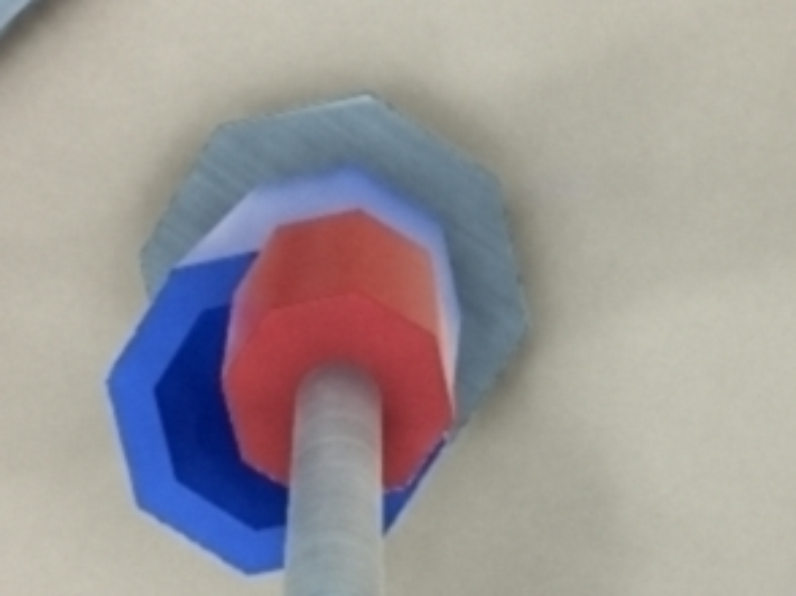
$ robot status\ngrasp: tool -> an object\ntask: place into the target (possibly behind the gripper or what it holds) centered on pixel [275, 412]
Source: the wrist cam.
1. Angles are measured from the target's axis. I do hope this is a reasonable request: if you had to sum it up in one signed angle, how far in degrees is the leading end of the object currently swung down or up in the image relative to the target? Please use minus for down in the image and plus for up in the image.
+12°
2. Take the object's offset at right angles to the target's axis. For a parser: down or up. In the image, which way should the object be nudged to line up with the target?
down
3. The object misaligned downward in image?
No
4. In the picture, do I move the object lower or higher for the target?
Move it lower in the picture.
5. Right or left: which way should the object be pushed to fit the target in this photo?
It should be pushed to the left.
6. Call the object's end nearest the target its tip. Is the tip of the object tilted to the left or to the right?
The tip is tilted to the left.
